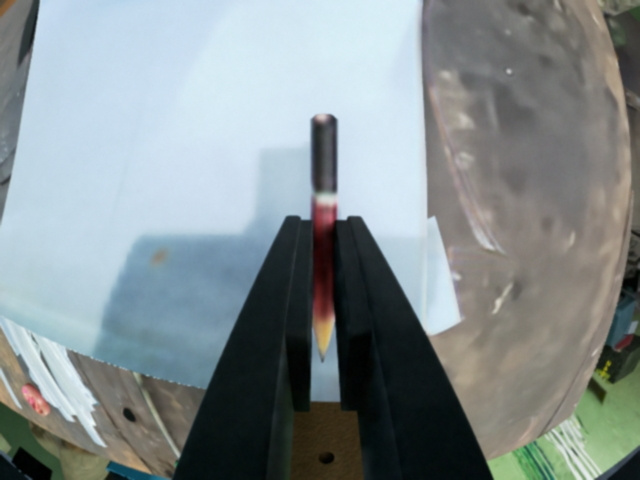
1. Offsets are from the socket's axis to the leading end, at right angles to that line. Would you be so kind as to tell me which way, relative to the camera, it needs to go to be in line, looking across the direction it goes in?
Toward the camera

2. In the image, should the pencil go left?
Yes

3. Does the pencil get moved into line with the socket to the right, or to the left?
left

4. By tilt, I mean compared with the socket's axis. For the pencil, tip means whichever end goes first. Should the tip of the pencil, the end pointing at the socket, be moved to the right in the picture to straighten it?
Yes
